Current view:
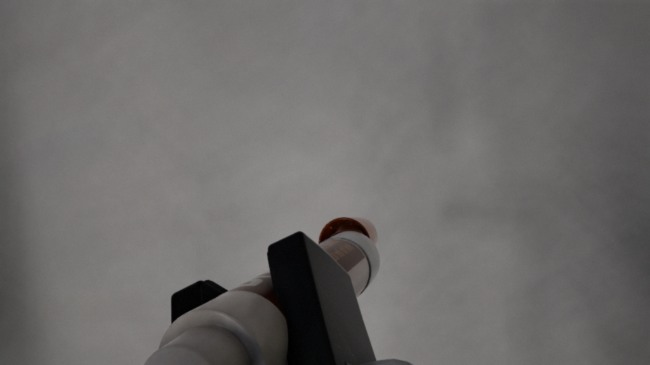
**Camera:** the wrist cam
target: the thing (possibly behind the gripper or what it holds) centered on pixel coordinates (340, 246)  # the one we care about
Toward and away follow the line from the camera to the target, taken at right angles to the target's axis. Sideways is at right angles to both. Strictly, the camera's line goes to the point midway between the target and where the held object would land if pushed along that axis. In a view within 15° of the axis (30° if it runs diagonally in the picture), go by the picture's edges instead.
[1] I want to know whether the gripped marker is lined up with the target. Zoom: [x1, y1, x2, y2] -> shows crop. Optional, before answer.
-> [300, 190, 410, 300]
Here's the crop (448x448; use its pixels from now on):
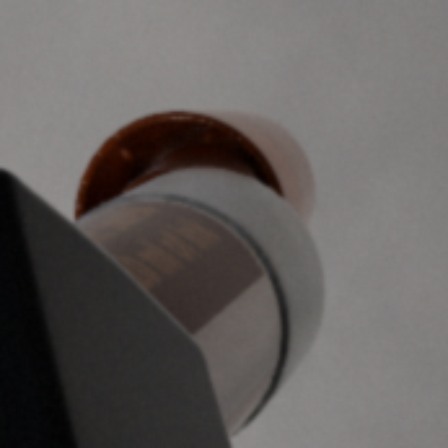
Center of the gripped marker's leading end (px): [207, 286]
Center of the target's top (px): [163, 229]
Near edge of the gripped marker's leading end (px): [308, 226]
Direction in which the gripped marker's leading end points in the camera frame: [0.26, -0.03, 0.97]
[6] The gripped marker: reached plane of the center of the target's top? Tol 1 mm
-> No
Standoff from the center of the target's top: 10 mm
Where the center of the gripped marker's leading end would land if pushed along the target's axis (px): [235, 267]
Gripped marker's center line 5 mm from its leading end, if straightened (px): [192, 296]
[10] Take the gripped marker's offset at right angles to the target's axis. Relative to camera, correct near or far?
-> Far
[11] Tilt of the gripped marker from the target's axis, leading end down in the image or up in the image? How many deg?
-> 1° up
